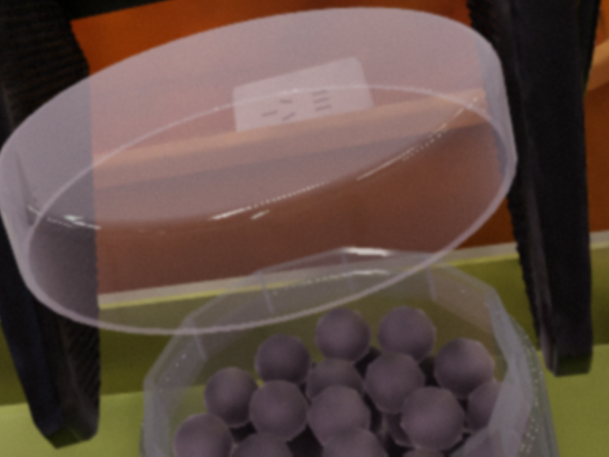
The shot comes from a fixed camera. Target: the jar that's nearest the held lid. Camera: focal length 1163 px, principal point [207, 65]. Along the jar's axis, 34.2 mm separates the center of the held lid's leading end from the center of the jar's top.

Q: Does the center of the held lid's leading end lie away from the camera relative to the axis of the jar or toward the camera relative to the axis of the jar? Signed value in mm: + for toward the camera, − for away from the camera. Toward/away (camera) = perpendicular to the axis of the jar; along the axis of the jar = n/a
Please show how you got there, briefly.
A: Lower end at [261, 188], jar at [324, 366]
Gap along the axis ≈ 34.2 mm
Pushed straight on, it lands at [326, 402]
Its miss has a component of 35.1 px toward the camera
Scale that way ≈ 5.09 px/mm
Offset = 35.1 / 5.09 = 6.9 mm
=> 6.9
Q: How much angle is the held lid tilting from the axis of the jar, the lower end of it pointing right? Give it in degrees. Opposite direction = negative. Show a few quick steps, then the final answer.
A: Lower end at [261, 188]
10 mm back along its center line: [242, 112]
If it were straight, that would be at [240, 117]
The difference has a component of 3.5 px right
At about 8.62 px/mm, that's 3.5 / 8.62 = 0.4 mm
Its upper end leans asin(0.4 / 10) = 2° that way, so its lower end points left
=> -2
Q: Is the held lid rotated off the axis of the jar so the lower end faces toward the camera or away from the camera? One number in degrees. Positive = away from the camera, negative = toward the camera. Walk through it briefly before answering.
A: If it were straight, the held lid would be seen about 59° from end-on
It's seen about 65° from end-on
Its upper end leans 65 - 59 = 6° away from the camera, so its lower end points toward the camera
=> -6
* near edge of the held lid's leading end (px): [300, 318]
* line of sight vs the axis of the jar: 50°
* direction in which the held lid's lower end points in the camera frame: [0.24, 0.92, 0.32]
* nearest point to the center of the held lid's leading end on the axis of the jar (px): [262, 158]
